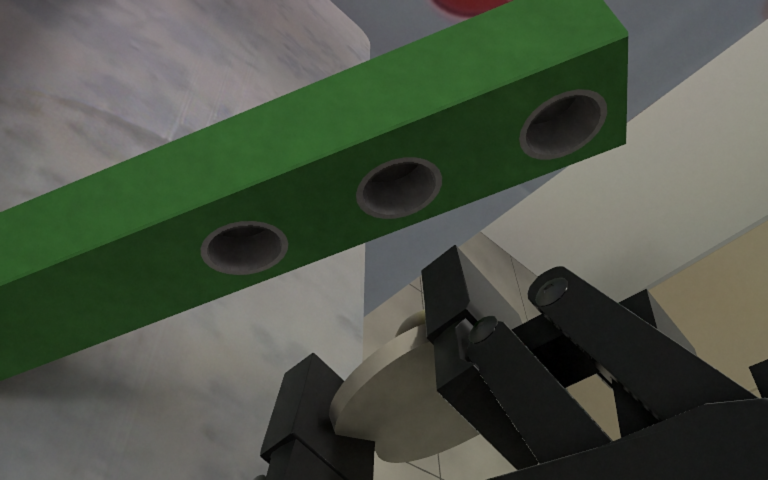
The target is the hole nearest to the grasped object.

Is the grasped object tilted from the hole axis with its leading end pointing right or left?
left
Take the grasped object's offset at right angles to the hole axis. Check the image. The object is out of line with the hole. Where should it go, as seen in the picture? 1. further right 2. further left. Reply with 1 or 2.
1
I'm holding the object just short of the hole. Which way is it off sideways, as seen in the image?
Left.
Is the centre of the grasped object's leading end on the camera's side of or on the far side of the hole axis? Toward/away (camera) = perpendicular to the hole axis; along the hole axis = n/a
far side
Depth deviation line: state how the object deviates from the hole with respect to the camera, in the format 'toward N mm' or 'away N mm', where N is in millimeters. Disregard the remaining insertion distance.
away 7.6 mm
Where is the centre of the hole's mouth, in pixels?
[399, 189]
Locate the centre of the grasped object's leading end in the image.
[420, 320]
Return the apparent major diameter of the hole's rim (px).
76
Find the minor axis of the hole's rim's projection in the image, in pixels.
49
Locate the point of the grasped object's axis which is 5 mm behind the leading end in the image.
[430, 342]
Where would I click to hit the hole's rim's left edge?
[363, 201]
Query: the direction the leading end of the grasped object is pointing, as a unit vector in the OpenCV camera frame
[-0.36, -0.72, 0.59]
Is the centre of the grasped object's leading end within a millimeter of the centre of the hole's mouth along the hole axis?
no
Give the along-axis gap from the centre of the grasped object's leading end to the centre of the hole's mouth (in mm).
25.3
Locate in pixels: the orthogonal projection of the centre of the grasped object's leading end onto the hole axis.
[433, 293]
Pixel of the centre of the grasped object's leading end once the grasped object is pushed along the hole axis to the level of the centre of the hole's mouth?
[389, 217]
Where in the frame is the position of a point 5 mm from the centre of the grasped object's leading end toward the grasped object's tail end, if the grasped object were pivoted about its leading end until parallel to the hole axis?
[427, 343]
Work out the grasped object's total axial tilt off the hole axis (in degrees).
8
